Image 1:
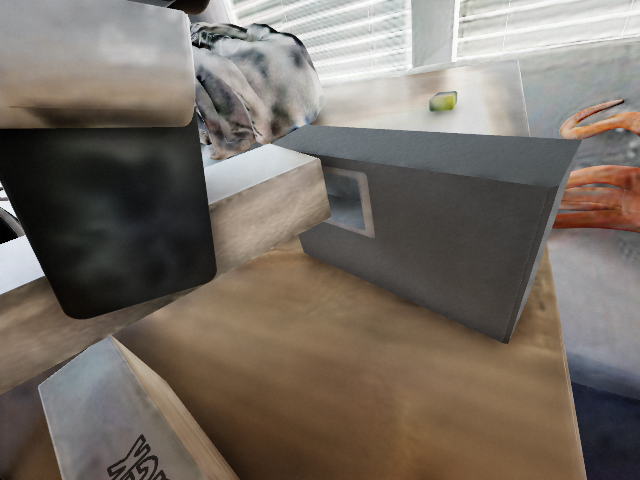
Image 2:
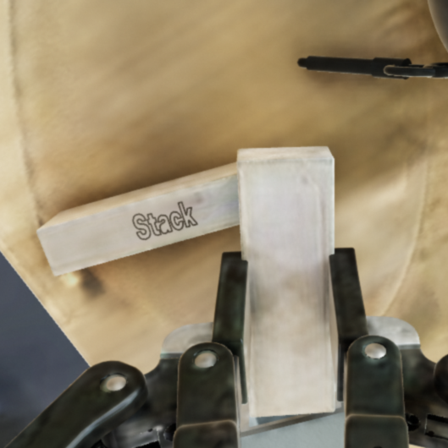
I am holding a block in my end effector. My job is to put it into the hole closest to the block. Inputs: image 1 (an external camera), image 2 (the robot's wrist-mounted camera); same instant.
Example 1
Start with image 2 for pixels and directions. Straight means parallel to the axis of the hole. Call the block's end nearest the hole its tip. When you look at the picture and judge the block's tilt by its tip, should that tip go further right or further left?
The tip should go further right.

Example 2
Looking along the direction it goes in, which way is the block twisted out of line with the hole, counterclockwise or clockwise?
It's twisted 2° counterclockwise out of line.

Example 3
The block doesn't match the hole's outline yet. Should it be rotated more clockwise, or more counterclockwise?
It should be rotated more clockwise.

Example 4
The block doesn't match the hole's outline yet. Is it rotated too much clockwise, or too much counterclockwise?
It's rotated too much counterclockwise.

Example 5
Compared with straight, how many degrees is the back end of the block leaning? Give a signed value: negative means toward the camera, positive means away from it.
-5°

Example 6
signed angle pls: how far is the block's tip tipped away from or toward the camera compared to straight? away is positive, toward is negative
+5°

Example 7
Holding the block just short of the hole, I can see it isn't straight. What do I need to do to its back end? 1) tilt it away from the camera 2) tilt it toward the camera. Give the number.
1

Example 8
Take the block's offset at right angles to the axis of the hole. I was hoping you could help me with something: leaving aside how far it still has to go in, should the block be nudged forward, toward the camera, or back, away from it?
back

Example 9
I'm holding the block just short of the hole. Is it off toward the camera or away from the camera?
It's off toward the camera.

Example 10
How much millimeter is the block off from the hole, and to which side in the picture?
0.6 mm to the right

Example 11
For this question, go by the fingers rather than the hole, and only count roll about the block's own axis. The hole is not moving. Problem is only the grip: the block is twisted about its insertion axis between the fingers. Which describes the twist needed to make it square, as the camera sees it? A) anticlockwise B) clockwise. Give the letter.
B

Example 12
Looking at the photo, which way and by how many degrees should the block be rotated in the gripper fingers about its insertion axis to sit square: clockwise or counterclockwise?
clockwise, 3°
